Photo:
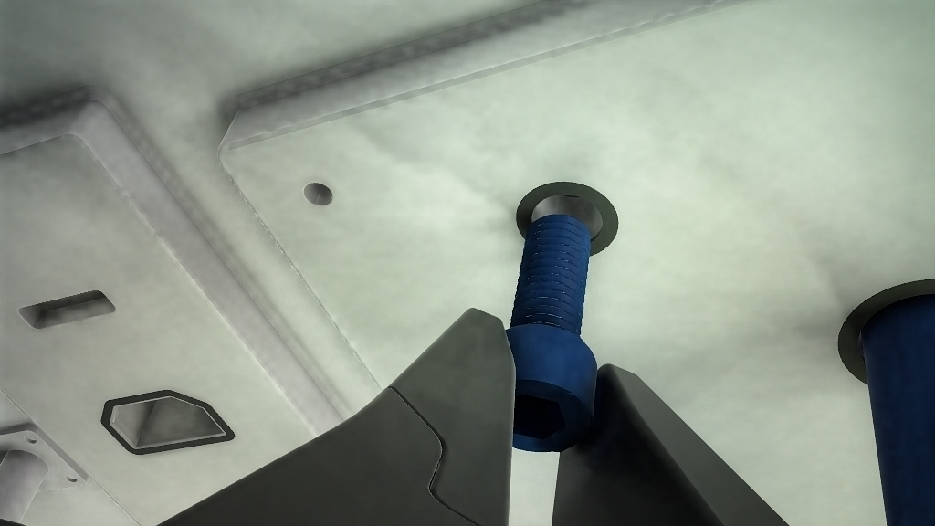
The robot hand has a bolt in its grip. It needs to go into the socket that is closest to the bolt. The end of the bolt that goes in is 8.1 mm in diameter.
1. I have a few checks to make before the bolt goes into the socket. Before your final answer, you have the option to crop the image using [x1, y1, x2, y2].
[400, 100, 690, 390]
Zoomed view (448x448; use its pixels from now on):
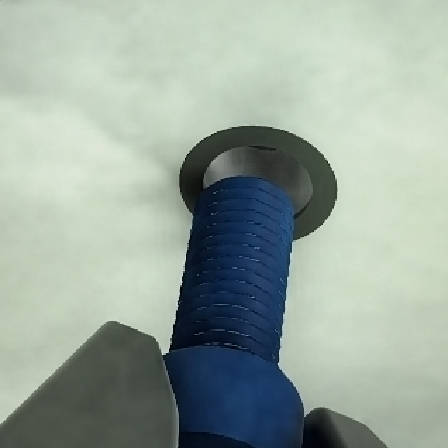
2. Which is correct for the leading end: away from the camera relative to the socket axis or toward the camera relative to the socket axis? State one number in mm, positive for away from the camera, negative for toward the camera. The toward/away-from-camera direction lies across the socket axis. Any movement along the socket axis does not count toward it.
1.5
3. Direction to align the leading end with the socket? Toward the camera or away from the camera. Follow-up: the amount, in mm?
1.5 mm toward
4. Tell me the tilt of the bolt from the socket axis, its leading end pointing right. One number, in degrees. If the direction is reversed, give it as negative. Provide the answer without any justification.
0
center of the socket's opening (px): (257, 187)
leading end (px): (244, 212)
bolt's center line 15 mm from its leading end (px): (224, 349)
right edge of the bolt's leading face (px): (295, 219)
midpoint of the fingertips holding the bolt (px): (214, 407)
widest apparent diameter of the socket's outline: 110 px
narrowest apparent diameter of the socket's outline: 82 px
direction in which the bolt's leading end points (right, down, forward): [0.16, -0.69, 0.70]
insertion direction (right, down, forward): [0.16, -0.68, 0.71]
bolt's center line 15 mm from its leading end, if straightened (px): (224, 347)
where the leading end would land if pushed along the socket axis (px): (246, 200)
